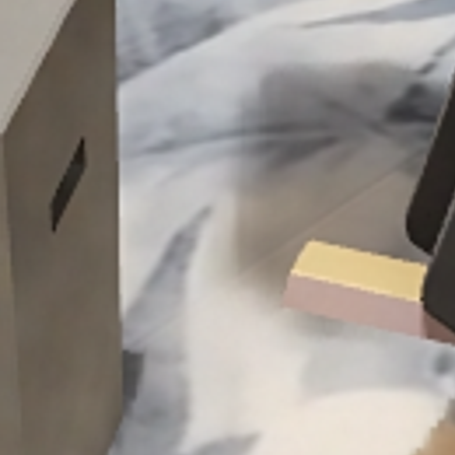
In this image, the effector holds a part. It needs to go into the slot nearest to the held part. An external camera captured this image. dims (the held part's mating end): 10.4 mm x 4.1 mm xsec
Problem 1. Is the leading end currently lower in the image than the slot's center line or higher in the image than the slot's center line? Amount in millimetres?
lower, 4.3 mm
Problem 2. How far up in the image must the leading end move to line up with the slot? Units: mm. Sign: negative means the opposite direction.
4.3
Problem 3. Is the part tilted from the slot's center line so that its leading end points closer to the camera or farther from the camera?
closer
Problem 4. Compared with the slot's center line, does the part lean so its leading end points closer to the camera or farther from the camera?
closer
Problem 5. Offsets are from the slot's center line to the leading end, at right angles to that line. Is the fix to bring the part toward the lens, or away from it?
Toward the lens, 4.8 mm.
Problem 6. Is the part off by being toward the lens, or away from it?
Away from the lens, 4.8 mm.
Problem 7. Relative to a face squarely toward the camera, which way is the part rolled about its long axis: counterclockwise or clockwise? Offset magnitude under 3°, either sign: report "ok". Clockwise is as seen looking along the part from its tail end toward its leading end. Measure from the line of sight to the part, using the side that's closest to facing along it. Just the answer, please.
counterclockwise
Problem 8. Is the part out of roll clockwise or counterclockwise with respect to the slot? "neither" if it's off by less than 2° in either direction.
clockwise
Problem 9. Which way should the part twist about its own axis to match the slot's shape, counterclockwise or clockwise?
counterclockwise
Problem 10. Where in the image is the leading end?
x=289, y=270
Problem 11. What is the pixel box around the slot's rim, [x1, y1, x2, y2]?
[50, 131, 86, 237]
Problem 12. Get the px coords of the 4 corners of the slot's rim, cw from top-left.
x=85, y=131, x=86, y=166, x=51, y=237, x=50, y=202
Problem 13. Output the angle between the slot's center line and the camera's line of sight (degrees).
76°
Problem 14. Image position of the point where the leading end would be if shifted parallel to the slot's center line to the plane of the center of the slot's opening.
x=71, y=227
